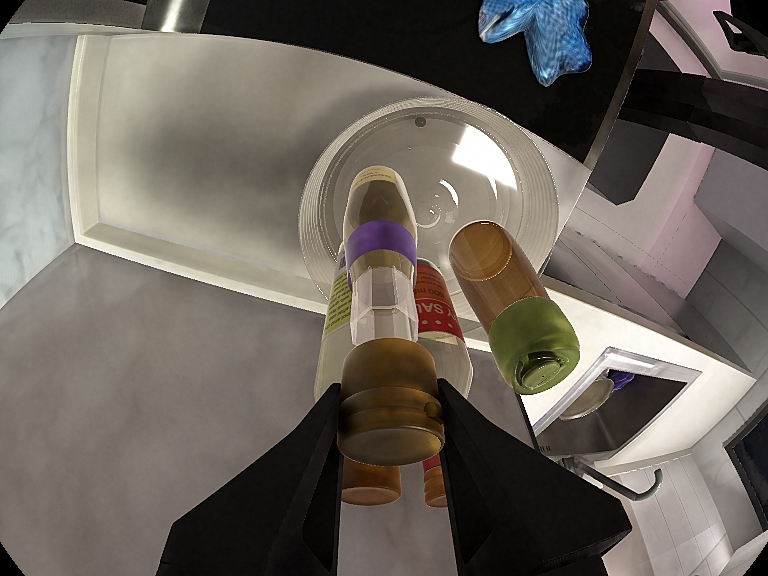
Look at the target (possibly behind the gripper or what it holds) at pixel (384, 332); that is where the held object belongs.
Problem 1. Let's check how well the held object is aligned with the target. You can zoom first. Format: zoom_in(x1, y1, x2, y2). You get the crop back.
zoom_in(270, 280, 490, 500)
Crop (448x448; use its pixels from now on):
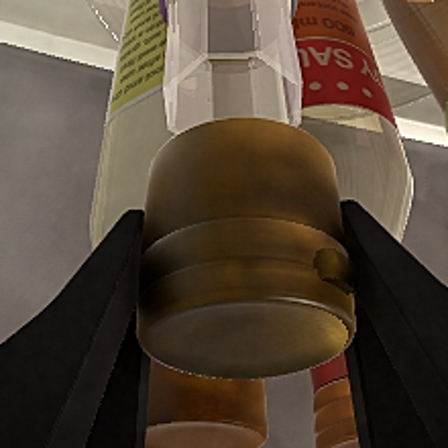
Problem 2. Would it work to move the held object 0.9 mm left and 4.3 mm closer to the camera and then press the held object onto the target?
No. Tilt the held object's back end 4° closer to the camera, pivoting on its leading end. Then make that move, and guide it straight on.
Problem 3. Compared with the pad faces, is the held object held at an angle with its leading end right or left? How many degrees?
Right, 1°
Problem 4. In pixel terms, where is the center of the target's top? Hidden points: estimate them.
[233, 107]
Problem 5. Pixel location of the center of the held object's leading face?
[241, 178]
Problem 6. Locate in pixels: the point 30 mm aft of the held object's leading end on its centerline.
[245, 327]
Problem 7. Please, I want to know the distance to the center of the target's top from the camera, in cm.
12.6 cm
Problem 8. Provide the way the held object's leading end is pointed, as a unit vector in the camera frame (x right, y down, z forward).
[-0.01, -0.61, 0.79]
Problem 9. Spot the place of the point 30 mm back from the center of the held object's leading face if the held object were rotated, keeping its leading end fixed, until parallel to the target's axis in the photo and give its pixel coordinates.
[249, 322]
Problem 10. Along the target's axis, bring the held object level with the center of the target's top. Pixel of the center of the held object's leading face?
[238, 122]
